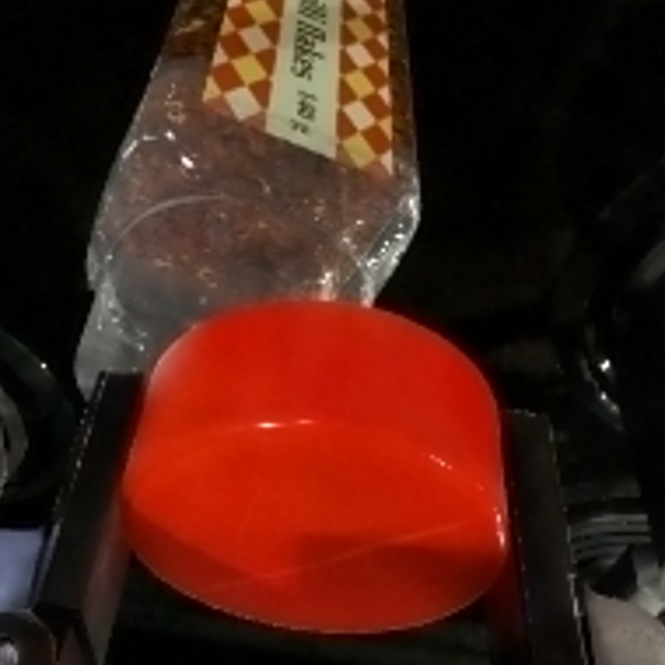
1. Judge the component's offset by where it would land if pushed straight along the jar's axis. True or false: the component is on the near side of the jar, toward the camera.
True
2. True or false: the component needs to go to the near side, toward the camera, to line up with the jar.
False
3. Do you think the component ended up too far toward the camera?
Yes
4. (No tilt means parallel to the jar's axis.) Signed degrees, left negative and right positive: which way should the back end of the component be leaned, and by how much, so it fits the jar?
+2°
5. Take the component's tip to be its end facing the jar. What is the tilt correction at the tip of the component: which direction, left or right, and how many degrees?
Left, 2°
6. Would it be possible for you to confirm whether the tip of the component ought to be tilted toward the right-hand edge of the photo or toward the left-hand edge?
It ought to be tilted toward the left-hand edge.
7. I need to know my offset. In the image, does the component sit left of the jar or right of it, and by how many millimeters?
Right of it, 17 mm
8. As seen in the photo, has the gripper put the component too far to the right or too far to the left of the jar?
It has put it too far to the right.
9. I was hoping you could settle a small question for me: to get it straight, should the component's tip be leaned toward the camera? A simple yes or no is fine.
Yes
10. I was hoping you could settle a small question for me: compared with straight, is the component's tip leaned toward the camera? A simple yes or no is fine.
No
